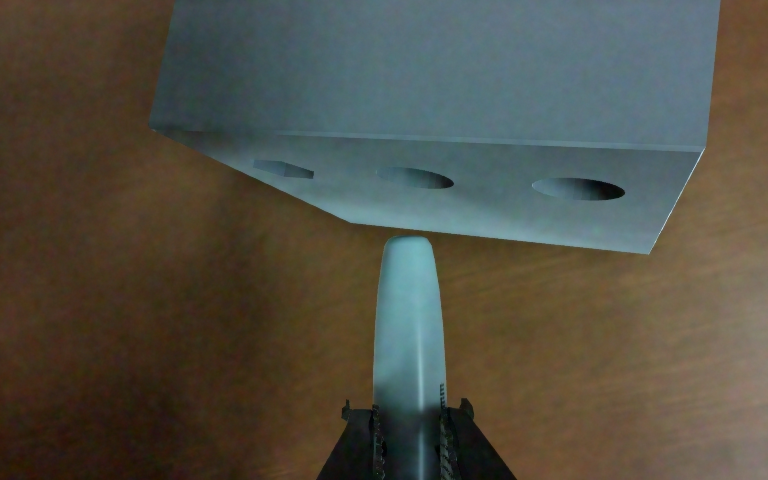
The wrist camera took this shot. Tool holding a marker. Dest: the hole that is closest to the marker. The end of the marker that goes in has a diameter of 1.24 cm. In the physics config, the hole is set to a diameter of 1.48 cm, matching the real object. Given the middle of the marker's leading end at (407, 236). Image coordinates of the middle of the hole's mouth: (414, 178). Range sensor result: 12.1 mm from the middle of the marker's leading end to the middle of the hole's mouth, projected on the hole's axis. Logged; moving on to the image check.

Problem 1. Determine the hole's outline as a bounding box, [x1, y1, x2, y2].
[375, 167, 453, 188]
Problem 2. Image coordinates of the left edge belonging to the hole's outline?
(375, 172)
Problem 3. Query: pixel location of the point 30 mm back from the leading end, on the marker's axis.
(409, 417)
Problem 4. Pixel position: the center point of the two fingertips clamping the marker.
(411, 440)
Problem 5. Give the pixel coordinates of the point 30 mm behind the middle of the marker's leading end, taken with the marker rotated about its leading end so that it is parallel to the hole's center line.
(379, 416)
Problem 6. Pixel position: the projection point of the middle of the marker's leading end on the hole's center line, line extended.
(404, 241)
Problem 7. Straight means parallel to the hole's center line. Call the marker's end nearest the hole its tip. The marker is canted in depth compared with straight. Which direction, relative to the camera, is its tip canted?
Toward the camera
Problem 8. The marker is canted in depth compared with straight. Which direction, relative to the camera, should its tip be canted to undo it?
Away from the camera
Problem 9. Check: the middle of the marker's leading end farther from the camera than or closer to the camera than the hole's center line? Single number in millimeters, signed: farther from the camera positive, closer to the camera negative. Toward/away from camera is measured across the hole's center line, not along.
-9
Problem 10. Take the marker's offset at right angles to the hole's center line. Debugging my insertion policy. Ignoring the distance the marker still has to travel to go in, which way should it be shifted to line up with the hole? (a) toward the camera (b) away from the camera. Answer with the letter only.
b
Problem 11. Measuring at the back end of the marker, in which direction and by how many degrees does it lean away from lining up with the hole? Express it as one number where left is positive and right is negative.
-10°
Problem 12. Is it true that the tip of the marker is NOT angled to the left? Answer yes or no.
no
